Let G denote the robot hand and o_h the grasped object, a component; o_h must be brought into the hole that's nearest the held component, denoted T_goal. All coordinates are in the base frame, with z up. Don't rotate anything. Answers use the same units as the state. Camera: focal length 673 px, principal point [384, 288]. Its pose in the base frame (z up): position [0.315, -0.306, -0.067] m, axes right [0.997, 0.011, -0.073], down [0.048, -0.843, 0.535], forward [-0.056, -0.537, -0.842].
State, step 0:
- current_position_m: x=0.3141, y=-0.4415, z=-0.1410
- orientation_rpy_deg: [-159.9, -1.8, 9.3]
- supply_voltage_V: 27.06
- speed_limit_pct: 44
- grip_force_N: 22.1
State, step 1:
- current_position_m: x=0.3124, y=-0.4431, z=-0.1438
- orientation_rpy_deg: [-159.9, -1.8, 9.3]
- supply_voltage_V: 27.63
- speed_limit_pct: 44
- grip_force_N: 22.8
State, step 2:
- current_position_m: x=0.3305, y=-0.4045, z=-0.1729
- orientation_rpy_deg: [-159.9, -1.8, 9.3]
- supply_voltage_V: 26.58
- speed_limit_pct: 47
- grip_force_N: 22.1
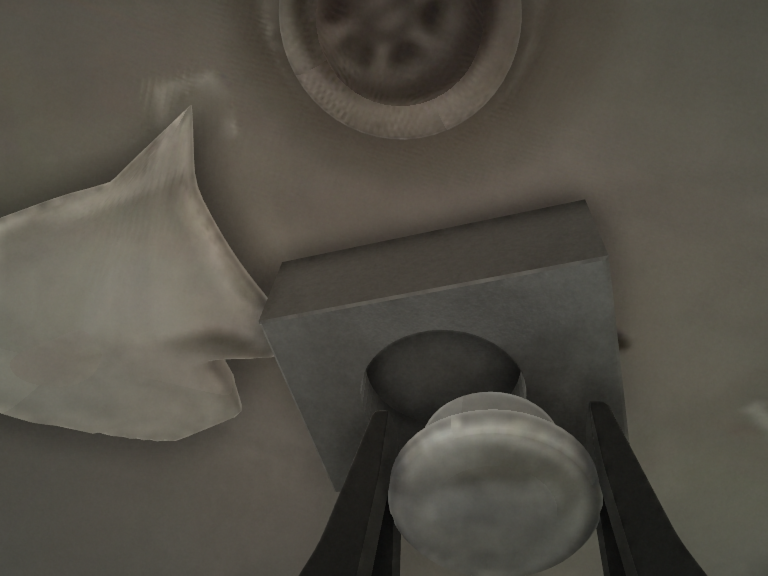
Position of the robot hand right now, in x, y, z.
x=0.3305, y=-0.4045, z=-0.1729
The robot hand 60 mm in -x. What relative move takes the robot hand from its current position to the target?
x=-0.0600, y=0.0000, z=0.0000
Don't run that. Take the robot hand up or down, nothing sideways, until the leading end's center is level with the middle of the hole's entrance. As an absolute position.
x=0.3305, y=-0.4045, z=-0.1826
